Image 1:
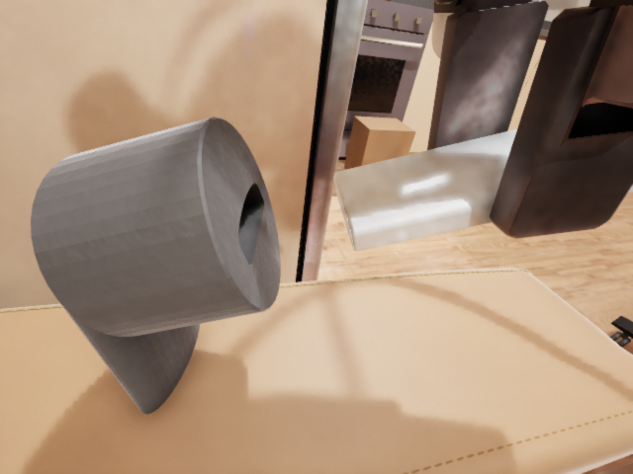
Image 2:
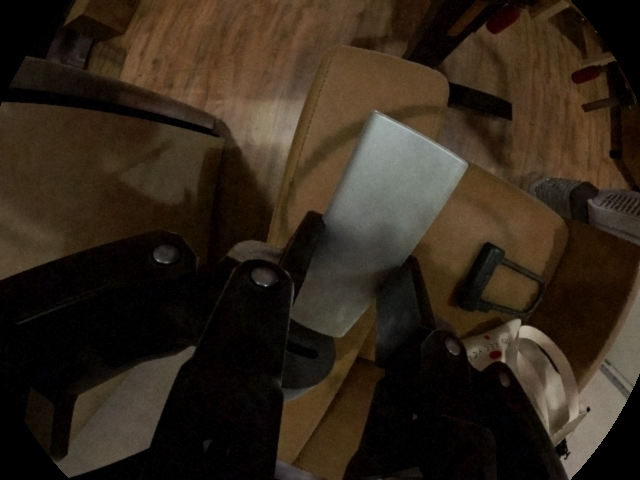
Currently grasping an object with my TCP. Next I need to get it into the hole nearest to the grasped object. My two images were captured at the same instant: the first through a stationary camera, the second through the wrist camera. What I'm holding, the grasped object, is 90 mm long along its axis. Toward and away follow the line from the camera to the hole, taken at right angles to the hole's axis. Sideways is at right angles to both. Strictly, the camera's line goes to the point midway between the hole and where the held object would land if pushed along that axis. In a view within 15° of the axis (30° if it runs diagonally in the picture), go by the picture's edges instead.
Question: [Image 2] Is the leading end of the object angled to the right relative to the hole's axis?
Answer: yes
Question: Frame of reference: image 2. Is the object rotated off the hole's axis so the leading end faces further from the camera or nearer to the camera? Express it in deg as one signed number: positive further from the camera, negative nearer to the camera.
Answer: -1
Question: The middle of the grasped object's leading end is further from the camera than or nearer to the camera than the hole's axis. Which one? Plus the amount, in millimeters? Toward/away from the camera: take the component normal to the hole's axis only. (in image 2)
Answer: further, 1.7 mm
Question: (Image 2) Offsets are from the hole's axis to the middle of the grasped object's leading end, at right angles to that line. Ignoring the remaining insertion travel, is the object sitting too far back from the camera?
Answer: Yes.
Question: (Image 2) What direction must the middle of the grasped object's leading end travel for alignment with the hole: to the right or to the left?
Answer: left
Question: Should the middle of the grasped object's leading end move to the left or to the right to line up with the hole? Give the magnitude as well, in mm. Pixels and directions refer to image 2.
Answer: left, 2.2 mm
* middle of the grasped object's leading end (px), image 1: (341, 204)
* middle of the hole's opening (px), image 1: (252, 215)
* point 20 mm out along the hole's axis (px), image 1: (321, 200)
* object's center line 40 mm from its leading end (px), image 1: (491, 169)
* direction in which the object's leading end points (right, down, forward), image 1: [-0.97, 0.22, 0.06]
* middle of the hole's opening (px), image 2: (292, 343)
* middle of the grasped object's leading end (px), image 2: (313, 321)
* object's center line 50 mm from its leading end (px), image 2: (362, 243)
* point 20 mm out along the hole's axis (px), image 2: (304, 326)
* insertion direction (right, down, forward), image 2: [-0.38, 0.73, 0.58]
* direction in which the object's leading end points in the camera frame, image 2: [-0.35, 0.75, 0.56]
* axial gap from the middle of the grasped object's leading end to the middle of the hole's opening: 25.2 mm
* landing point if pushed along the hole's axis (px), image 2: (297, 343)
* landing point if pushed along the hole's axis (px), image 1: (252, 223)
